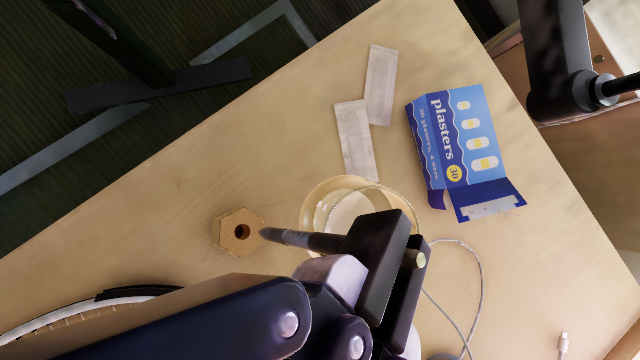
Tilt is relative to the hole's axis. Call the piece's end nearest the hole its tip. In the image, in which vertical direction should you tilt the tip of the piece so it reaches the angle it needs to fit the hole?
Down

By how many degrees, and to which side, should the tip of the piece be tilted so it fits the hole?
2° to the right

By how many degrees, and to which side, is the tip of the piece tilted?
2° to the left

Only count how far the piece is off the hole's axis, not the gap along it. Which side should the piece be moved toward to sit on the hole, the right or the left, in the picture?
left

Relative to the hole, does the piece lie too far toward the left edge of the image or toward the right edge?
It lies too far toward the right edge.

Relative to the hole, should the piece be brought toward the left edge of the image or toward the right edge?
It should be brought toward the left edge.
